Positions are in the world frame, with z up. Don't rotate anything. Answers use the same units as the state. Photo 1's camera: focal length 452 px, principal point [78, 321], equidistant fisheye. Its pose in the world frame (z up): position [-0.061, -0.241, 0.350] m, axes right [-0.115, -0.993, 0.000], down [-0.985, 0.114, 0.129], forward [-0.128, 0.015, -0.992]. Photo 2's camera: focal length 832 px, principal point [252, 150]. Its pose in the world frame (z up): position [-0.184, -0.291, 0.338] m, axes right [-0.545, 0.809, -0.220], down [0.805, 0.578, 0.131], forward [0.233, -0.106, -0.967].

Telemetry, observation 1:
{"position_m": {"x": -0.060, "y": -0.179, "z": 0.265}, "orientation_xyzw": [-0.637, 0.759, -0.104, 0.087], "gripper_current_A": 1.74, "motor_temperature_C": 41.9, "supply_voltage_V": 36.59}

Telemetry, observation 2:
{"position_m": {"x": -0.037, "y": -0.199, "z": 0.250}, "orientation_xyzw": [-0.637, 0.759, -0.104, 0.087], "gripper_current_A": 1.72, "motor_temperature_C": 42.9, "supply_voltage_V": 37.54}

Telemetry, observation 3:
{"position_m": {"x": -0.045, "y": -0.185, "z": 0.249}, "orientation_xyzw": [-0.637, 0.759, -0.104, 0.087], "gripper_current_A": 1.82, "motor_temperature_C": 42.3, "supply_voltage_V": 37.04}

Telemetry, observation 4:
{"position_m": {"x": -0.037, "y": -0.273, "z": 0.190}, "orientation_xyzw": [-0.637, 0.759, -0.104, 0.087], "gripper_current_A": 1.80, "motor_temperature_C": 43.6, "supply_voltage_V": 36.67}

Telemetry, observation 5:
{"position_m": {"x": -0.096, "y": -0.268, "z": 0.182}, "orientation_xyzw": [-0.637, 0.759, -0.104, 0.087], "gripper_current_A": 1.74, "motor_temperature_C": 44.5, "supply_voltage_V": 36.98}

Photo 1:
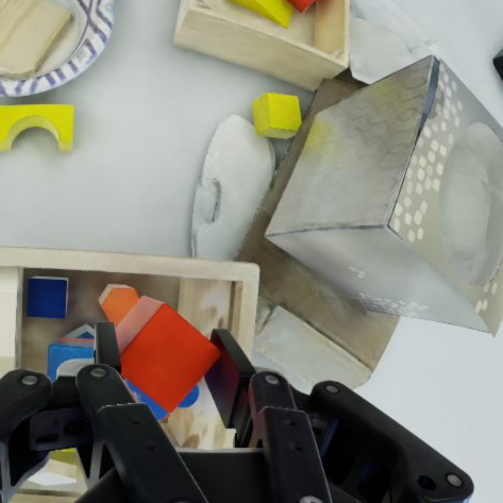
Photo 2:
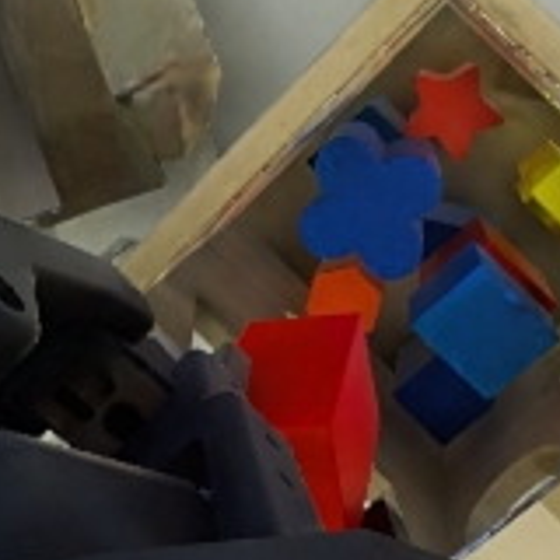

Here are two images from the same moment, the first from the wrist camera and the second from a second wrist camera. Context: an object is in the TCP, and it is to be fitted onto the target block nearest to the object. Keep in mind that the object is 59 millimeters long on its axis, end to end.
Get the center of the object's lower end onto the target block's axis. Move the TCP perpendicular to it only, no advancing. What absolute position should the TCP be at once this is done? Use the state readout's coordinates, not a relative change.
{"x": -0.089, "y": -0.265, "z": 0.182}

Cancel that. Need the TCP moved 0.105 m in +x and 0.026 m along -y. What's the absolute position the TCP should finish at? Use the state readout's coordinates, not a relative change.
{"x": 0.009, "y": -0.294, "z": 0.182}

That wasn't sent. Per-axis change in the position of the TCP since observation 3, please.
{"x": -0.051, "y": -0.083, "z": -0.067}
